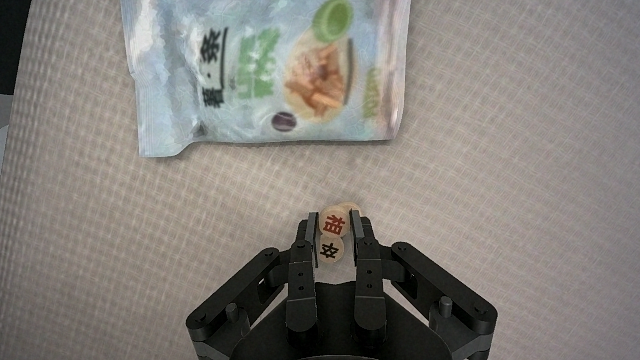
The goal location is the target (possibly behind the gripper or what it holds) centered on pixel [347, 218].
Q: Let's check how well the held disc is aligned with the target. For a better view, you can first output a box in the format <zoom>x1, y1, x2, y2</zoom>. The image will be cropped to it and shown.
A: <zoom>290, 150, 390, 250</zoom>
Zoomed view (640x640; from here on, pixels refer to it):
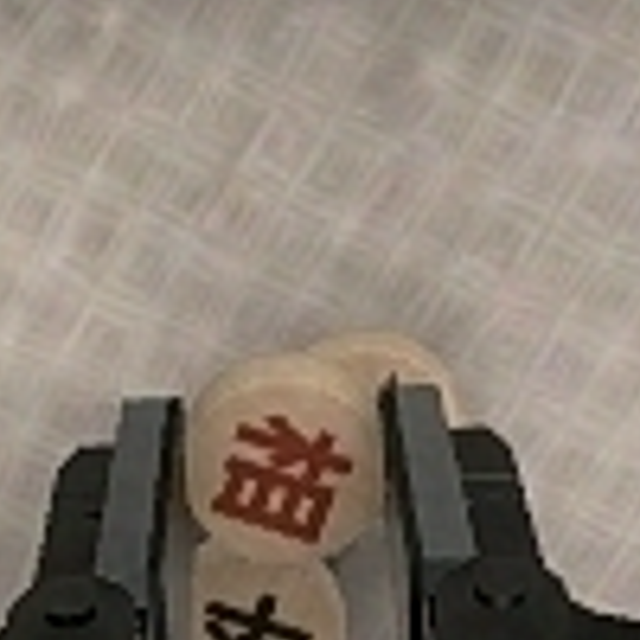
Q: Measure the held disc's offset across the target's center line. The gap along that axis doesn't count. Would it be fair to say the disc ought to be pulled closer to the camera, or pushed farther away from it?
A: pushed
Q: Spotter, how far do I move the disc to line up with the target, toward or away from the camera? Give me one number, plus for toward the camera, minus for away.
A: -4.9 mm
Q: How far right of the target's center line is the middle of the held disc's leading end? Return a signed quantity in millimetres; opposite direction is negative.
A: -10.4
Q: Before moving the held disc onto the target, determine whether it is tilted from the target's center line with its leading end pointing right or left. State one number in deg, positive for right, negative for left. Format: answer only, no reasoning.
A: 1
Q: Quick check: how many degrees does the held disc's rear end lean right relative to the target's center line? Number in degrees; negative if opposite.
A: -1
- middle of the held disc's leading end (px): [283, 439]
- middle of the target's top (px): [370, 439]
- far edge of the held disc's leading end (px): [296, 528]
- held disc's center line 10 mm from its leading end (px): [284, 473]
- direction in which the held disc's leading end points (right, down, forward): [0.05, -0.25, 0.97]
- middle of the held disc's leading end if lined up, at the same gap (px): [375, 467]
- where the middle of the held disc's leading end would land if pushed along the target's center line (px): [282, 412]
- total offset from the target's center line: 11.5 mm
